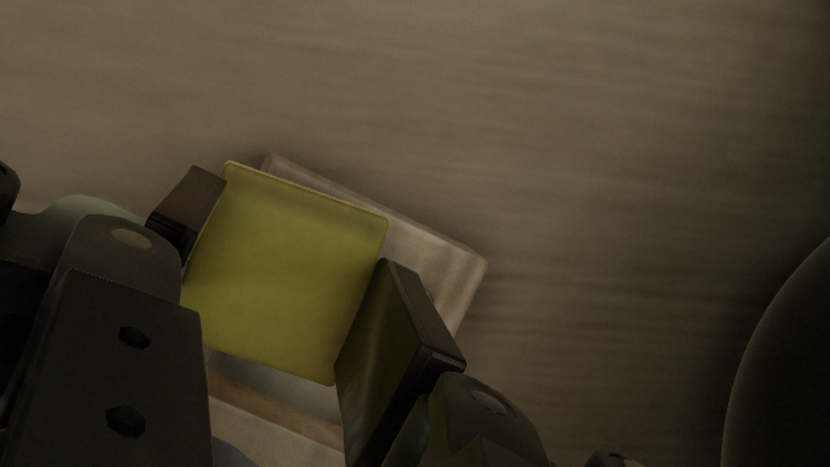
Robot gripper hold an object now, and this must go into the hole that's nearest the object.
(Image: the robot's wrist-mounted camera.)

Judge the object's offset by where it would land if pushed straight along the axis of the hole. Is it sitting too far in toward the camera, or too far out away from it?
Too far in toward the camera
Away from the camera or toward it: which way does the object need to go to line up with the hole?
away
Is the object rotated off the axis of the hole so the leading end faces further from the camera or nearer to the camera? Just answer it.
further
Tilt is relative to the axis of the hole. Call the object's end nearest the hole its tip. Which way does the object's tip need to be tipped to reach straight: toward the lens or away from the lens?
Toward the lens, by 5°.
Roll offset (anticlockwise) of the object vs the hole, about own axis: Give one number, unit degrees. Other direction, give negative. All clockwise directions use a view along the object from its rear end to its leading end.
6
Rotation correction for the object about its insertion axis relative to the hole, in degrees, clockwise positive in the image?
+6
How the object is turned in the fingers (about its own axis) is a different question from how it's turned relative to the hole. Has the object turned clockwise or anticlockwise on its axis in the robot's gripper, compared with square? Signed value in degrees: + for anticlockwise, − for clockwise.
6
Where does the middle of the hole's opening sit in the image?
(320, 341)
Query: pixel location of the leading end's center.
(276, 263)
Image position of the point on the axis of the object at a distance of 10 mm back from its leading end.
(279, 274)
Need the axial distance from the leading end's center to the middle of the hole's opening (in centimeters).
0.99
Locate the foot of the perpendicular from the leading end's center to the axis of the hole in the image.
(326, 361)
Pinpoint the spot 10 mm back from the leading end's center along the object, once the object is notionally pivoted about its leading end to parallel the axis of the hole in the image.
(280, 279)
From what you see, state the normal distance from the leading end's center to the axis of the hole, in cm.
2.24
